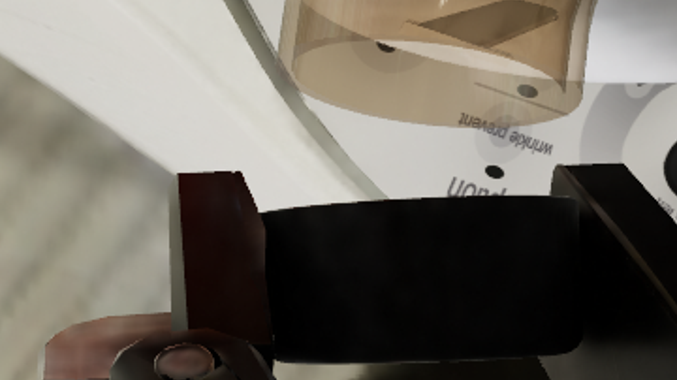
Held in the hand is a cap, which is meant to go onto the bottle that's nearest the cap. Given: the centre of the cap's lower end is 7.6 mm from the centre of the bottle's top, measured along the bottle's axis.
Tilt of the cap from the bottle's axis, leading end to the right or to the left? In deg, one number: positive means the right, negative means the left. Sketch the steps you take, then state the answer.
Leading end at (412,207)
10 mm back along its center line: (416,314)
If it were straight, that would be at (396,311)
The difference has a component of 20.9 px to the right
At about 10.94 px/mm, that's 20.9 / 10.94 = 1.9 mm
Its back end leans asin(1.9 / 10) = 11° that way, so its leading end points to the left
Answer: -11
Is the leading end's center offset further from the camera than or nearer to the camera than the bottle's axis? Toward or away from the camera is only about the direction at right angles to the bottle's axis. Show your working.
Leading end at (412,207), bottle at (426,86)
Gap along the axis ≈ 7.6 mm
Pushed straight on, it lands at (424,129)
Its miss has a component of 42.7 px further from the camera
Scale that way ≈ 3.03 px/mm
Offset = 42.7 / 3.03 = 14.1 mm
Answer: further
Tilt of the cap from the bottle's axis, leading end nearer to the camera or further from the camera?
nearer
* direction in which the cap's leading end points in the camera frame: [-0.04, -1.00, 0.03]
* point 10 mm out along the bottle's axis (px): (409,198)
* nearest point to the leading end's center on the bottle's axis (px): (413,171)
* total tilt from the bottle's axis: 14°
